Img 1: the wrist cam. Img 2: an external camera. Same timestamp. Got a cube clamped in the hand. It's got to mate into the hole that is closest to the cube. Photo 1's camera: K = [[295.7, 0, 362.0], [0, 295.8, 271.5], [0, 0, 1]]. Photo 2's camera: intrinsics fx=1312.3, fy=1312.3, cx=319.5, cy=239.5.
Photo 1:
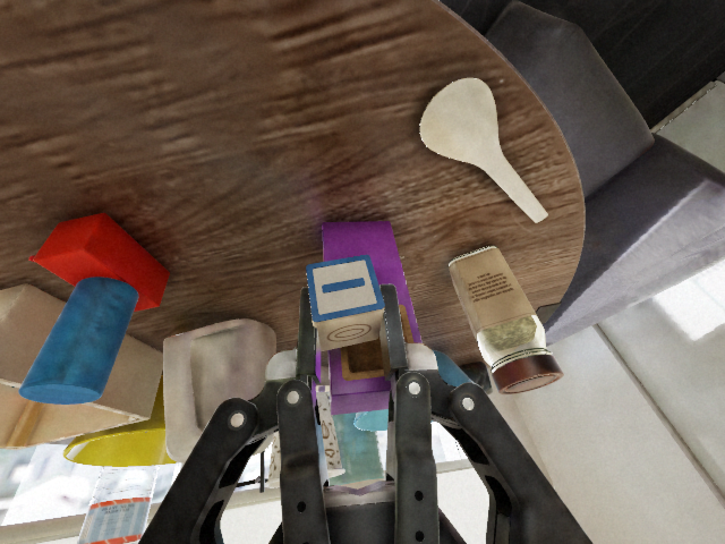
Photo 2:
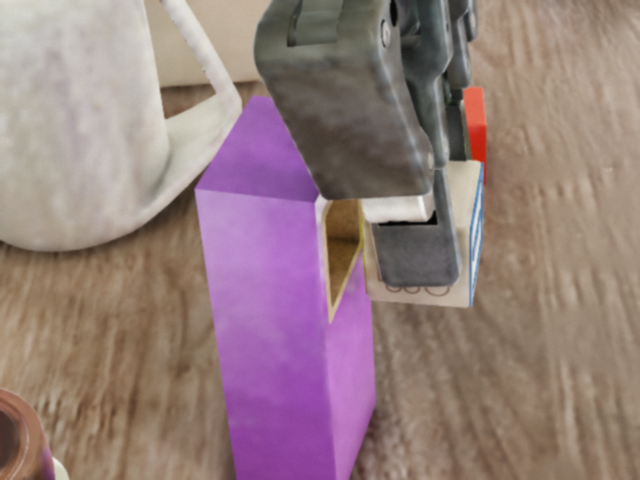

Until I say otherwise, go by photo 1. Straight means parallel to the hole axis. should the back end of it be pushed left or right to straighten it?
right
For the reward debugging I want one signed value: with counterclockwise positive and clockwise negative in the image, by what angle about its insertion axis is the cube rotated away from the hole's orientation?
5°
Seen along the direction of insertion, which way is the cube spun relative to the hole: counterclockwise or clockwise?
It's spun counterclockwise.
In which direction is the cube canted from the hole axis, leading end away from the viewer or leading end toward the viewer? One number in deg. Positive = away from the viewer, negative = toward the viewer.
1
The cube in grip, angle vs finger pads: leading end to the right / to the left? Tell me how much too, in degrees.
1° right
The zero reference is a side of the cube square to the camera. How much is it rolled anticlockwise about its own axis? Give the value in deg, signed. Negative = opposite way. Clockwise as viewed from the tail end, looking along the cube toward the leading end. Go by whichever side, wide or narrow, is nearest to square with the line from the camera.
7
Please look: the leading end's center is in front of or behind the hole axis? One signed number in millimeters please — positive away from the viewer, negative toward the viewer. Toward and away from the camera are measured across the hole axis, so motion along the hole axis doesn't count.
5.4
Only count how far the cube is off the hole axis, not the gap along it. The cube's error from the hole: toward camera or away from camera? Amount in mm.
Away from camera, 5.4 mm.
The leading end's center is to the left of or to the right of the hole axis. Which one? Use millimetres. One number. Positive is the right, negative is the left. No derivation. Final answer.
-17.8
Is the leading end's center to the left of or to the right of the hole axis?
Left
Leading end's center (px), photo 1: (343, 319)
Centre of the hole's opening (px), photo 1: (376, 338)
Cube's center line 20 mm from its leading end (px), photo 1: (342, 297)
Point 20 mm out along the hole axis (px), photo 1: (382, 318)
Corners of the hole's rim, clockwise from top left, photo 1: (343, 313), (400, 309), (413, 367), (349, 372)
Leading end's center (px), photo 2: (371, 227)
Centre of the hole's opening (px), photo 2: (343, 230)
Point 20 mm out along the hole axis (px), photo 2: (414, 239)
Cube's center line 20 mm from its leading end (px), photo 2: (440, 232)
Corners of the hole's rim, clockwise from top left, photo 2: (355, 151), (360, 243), (331, 310), (324, 215)
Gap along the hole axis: 3.5 mm
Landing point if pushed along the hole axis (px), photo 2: (359, 225)
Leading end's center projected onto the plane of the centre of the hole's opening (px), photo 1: (343, 323)
